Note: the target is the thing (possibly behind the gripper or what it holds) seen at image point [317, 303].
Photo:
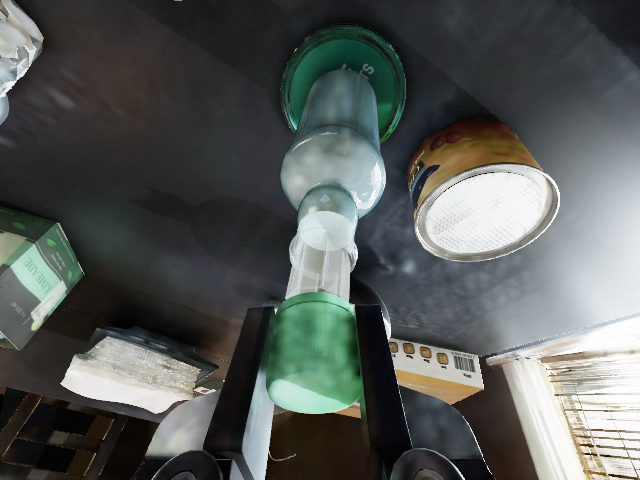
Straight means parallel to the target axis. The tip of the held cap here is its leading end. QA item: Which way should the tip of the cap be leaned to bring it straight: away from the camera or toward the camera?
The tip should be leaned 10° toward the camera.
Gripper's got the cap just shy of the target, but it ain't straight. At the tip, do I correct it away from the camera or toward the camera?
Toward
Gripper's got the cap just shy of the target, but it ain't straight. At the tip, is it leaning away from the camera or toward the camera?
Away
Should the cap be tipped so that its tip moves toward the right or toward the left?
Its tip should move toward the right.
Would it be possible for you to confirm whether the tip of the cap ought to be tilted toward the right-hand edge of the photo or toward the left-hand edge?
It ought to be tilted toward the right-hand edge.
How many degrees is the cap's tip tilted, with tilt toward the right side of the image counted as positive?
-5°
